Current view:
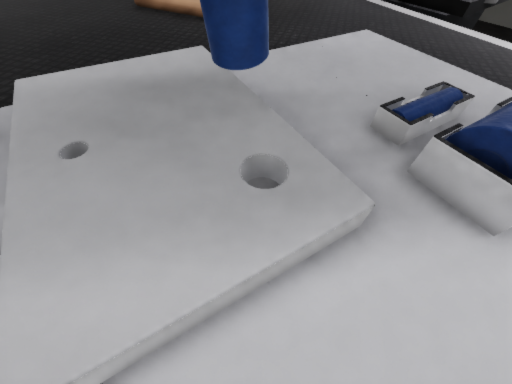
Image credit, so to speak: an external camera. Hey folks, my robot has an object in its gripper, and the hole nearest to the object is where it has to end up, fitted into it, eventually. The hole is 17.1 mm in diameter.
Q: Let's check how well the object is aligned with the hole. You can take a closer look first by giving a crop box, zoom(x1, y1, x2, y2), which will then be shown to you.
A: zoom(90, 0, 360, 270)
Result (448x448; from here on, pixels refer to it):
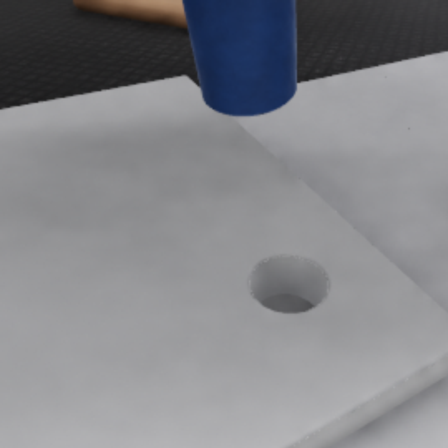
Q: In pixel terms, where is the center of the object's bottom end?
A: [249, 92]
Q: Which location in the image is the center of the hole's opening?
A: [289, 281]
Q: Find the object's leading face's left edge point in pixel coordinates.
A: [203, 95]
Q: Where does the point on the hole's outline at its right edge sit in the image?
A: [329, 282]
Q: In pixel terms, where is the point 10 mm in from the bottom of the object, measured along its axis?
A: [241, 19]
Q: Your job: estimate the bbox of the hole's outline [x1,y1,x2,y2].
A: [248, 254, 328, 311]
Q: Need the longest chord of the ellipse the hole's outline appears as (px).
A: 80
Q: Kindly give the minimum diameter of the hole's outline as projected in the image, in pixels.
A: 58
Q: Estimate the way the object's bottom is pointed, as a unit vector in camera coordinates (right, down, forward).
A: [0.06, 0.56, 0.83]
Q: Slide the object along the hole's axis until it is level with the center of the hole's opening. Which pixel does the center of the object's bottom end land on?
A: [253, 254]
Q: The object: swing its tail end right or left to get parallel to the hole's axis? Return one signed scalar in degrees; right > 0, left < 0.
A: 5
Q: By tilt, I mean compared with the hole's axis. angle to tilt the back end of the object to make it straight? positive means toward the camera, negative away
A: -5°
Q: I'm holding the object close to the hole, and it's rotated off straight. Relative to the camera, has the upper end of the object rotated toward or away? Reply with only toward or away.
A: toward
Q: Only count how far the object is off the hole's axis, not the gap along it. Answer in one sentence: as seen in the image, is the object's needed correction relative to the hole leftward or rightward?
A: Its needed correction is rightward.
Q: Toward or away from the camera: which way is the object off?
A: Away from the camera
